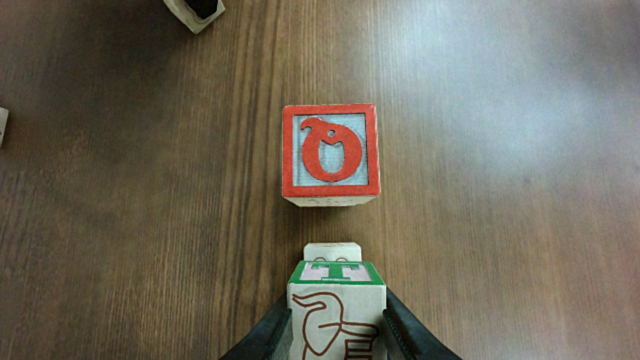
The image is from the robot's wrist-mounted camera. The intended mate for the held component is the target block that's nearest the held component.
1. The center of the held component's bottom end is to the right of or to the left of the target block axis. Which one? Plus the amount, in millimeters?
0.4 mm right
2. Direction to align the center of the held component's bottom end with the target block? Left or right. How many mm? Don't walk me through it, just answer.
0.4 mm left
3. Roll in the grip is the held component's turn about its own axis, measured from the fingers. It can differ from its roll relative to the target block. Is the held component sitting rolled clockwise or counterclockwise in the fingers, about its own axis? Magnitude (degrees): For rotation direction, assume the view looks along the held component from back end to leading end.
1.7 degrees clockwise
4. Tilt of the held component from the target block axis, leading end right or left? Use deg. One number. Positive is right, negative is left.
1.0
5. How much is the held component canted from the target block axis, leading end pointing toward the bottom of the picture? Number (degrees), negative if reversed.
-4.6
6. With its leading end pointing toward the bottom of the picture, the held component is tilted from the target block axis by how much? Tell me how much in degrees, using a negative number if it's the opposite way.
-4.6
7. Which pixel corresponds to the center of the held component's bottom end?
(335, 298)
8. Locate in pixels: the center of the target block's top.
(333, 277)
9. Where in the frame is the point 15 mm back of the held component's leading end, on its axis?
(335, 314)
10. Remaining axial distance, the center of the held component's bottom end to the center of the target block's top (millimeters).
Unclear from nearly end-on: about 14 to 29 mm. A look from the side would settle it.
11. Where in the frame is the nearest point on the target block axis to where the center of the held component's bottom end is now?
(334, 290)
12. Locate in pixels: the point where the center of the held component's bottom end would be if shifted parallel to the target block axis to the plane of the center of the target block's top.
(333, 283)
